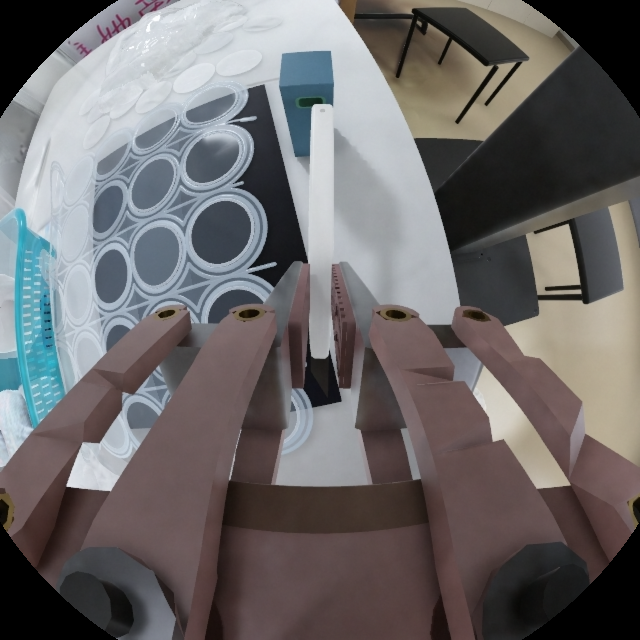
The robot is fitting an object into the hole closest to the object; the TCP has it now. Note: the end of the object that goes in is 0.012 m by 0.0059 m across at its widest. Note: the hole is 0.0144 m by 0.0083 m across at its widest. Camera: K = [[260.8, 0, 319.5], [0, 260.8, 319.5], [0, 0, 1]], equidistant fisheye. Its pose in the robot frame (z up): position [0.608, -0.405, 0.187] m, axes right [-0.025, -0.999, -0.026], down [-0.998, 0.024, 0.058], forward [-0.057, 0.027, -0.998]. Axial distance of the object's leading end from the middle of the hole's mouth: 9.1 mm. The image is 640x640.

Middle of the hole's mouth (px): x=310, y=102
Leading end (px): x=322, y=105
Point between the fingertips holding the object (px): x=320, y=286
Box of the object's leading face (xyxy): [312, 102, 332, 108]
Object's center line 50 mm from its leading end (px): x=321, y=175
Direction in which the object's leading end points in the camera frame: [0.01, -1.00, -0.03]
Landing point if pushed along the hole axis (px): x=322, y=95
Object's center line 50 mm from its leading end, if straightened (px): x=325, y=176
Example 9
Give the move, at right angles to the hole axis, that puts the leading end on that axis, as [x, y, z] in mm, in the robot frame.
[0.0, 6.9, -5.7]
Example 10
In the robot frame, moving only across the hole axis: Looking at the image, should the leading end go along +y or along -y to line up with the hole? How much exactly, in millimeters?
+y, 6.9 mm
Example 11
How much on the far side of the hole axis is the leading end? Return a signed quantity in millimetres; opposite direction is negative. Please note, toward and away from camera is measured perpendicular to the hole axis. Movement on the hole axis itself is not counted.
-5.8
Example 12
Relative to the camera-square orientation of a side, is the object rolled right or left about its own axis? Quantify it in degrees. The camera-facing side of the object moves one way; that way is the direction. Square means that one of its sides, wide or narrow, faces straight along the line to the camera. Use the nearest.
0°
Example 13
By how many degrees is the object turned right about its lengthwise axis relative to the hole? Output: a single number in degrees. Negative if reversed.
2
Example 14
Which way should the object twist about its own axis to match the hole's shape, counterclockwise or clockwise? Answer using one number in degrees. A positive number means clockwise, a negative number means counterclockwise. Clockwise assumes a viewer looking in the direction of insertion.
-2
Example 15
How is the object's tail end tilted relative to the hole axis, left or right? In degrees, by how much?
Left, 2°
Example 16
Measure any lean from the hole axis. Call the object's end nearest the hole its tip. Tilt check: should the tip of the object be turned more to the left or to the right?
left
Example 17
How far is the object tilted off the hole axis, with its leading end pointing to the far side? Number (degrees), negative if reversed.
1
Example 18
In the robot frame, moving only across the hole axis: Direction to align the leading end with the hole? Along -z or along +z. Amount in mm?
-z, 5.7 mm
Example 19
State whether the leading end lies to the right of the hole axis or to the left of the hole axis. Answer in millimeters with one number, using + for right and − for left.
6.8
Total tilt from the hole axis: 2°
